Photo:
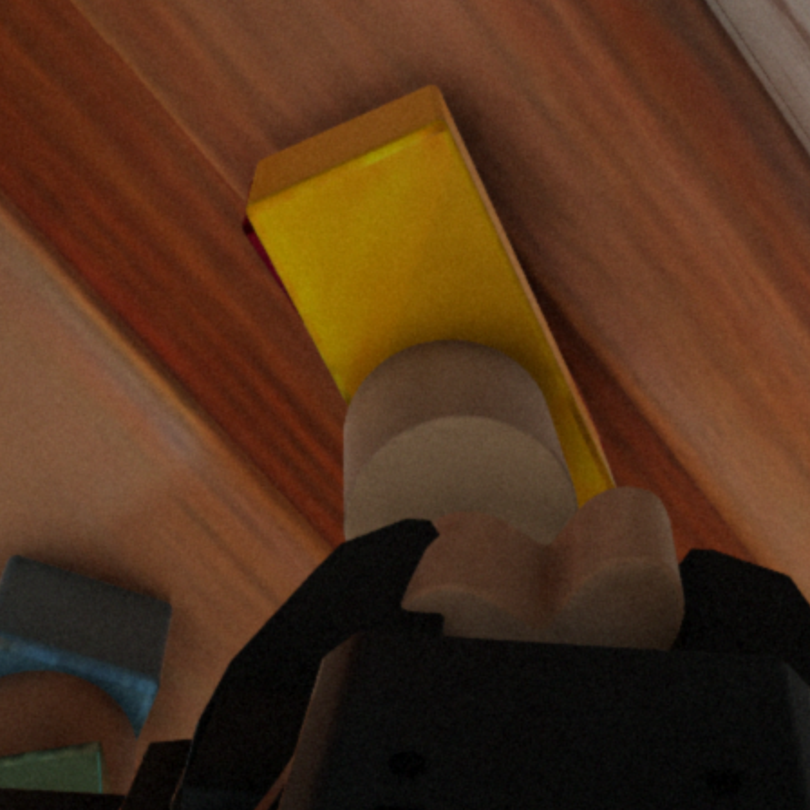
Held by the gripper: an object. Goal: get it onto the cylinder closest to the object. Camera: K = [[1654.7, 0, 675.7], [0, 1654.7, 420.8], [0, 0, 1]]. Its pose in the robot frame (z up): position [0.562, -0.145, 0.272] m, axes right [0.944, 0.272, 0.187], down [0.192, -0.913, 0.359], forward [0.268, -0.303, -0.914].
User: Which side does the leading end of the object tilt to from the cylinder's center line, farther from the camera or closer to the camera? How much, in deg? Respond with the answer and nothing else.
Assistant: farther, 10°

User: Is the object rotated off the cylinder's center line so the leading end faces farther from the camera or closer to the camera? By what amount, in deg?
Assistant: farther, 10°

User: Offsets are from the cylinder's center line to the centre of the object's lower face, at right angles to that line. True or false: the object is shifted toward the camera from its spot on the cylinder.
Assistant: True

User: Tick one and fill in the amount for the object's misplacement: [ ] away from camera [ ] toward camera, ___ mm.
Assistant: Toward camera, 1.3 mm

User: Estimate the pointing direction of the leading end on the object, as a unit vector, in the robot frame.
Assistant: [0.17, -0.12, -0.98]

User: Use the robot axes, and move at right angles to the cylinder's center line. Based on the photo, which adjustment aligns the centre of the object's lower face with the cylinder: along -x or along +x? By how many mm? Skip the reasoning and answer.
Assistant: -x, 7.2 mm

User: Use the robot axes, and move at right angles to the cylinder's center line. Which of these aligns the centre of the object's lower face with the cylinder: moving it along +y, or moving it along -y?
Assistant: -y

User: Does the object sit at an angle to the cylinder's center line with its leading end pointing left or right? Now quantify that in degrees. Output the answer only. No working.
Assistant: right, 6°

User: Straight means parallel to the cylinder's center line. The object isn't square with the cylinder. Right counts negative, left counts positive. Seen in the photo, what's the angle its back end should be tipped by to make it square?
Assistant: -6°

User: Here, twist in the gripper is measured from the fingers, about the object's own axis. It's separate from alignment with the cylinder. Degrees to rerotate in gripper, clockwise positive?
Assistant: +14°

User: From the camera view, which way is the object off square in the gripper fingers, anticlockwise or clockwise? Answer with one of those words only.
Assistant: anticlockwise

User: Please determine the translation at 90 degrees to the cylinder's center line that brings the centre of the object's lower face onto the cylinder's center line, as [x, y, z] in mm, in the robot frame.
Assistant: [-7.2, -4.8, 0.0]

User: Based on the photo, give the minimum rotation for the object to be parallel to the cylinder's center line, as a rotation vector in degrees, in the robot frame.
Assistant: [7, 10, 0]

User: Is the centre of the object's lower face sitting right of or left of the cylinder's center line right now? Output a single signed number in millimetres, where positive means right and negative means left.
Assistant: 8.6
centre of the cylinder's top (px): (463, 524)
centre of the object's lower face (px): (561, 617)
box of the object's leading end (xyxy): [415, 476, 702, 754]
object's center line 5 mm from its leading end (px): (560, 633)
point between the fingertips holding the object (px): (562, 630)
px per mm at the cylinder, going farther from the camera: 7.5
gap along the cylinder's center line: 30.6 mm
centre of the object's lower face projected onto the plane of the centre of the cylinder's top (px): (530, 500)
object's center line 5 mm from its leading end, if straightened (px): (567, 640)
